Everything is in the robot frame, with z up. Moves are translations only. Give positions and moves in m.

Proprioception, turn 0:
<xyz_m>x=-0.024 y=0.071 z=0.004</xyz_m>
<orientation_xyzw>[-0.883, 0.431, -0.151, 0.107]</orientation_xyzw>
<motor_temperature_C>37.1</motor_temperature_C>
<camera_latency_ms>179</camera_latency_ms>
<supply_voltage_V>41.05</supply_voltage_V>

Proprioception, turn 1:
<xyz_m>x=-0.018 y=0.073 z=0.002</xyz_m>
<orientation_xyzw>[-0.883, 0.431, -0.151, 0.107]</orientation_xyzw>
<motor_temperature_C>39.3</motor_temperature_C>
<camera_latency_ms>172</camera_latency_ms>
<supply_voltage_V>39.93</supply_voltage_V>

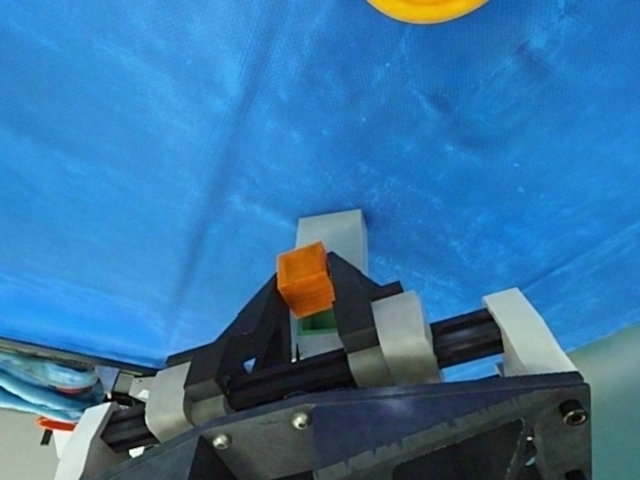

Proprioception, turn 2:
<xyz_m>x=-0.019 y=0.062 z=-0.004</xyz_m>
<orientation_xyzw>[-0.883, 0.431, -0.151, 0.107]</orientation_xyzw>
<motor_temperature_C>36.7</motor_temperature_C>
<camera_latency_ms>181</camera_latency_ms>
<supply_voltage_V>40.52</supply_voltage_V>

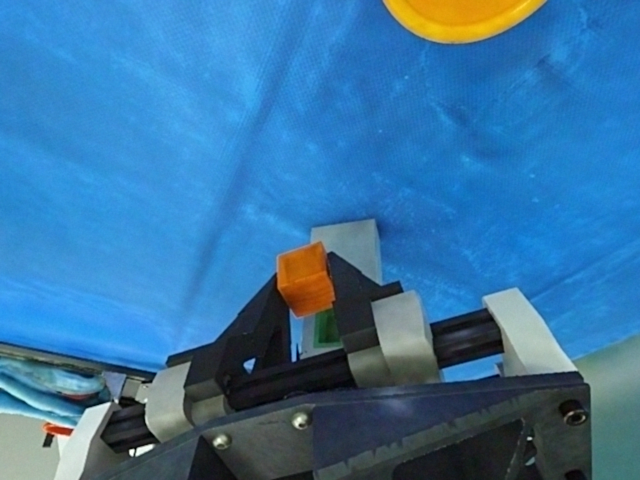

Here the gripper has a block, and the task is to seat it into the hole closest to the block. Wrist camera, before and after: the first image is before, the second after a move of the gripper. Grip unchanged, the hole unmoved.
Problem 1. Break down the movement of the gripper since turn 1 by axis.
x=-0.001 y=-0.011 z=-0.006
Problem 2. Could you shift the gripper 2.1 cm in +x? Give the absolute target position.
x=0.002 y=0.062 z=-0.004
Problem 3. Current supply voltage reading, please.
40.52 V
